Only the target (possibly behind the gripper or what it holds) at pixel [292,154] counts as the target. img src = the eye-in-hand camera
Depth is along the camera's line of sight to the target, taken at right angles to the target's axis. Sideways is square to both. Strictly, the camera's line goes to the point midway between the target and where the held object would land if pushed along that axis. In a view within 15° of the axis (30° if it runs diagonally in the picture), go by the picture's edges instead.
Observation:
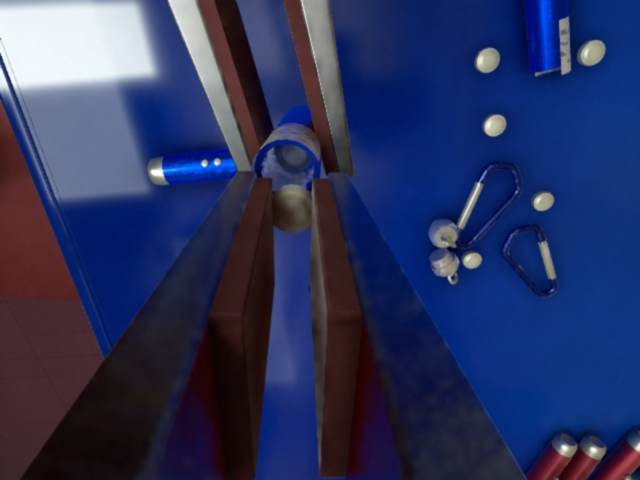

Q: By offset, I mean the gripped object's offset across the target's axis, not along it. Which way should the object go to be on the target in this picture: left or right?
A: left

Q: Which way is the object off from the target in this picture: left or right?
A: right

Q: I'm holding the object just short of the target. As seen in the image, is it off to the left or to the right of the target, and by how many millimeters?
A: To the right, 4 mm

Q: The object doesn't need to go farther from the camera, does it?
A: No, it doesn't.
